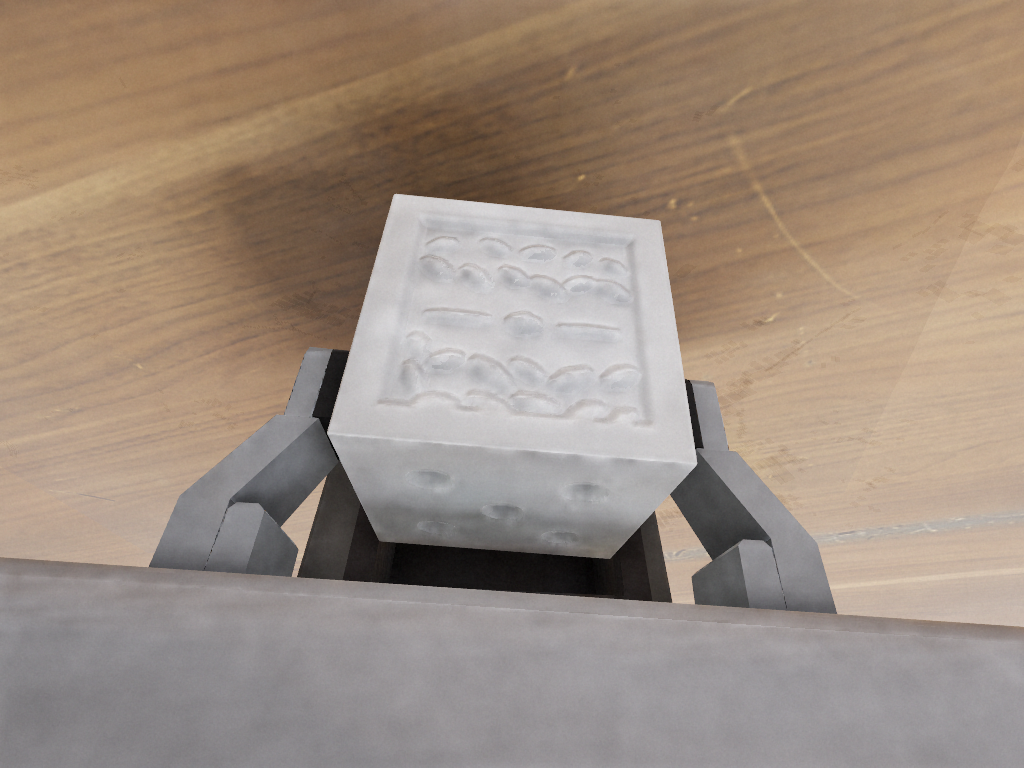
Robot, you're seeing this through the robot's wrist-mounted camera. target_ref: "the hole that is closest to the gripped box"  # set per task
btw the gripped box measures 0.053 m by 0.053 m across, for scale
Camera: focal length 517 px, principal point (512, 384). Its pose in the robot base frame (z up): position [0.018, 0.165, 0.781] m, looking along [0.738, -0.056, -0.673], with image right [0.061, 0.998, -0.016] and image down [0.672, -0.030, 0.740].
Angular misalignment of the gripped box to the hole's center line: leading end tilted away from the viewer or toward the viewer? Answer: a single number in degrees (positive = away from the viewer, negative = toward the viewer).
+9
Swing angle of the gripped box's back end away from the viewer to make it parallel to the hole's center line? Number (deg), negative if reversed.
+9
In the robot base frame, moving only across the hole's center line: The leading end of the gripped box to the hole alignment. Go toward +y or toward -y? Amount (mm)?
+y, 0.9 mm
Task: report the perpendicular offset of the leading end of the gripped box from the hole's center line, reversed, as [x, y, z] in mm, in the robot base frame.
[0.1, 0.9, 2.7]
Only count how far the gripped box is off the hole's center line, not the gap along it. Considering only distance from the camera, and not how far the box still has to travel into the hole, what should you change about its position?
Move it closer to the camera
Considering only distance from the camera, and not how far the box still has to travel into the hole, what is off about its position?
It is too far from the camera
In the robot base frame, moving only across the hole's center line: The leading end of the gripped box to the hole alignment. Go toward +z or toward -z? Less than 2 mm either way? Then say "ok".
+z
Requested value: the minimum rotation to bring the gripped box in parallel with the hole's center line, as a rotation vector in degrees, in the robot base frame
[-1, -9, -1]
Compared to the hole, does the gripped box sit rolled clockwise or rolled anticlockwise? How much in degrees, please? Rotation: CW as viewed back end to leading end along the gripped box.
clockwise, 2 degrees
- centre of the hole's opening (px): (502, 479)
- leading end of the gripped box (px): (503, 445)
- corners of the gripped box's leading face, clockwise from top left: (415, 352), (601, 369), (610, 559), (378, 541)
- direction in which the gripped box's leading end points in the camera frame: [-0.08, 0.54, 0.84]
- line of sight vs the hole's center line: 32 degrees
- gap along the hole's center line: 11.8 mm
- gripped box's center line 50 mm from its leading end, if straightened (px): (524, 287)
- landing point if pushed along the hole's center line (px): (499, 470)
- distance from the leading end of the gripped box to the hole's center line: 2.9 mm
